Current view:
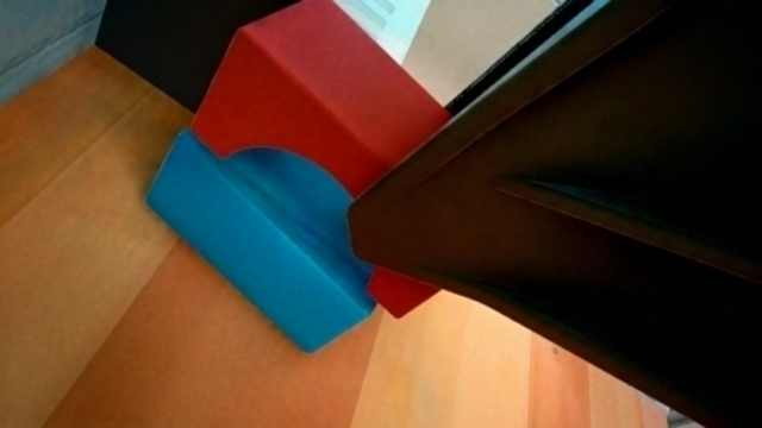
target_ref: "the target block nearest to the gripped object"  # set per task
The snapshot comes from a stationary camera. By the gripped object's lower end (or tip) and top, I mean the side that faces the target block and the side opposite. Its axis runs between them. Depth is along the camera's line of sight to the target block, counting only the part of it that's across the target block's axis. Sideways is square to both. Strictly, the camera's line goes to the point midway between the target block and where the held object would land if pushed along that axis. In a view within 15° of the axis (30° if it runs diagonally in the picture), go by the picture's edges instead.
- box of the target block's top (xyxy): [177, 84, 421, 316]
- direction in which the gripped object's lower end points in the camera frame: [-0.55, 0.51, 0.67]
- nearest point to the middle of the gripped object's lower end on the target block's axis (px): (317, 187)
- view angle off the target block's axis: 46°
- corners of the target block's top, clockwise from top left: (177, 131), (261, 84), (421, 241), (372, 316)
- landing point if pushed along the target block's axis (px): (324, 197)
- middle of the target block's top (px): (312, 192)

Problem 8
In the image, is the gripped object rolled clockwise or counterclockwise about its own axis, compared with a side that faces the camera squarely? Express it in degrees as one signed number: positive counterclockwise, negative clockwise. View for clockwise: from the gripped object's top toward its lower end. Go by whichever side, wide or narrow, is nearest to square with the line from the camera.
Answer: -1
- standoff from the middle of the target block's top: 2.2 mm

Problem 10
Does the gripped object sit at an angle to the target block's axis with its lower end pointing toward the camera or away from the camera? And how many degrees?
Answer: away, 1°
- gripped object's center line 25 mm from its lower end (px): (388, 127)
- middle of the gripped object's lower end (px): (328, 193)
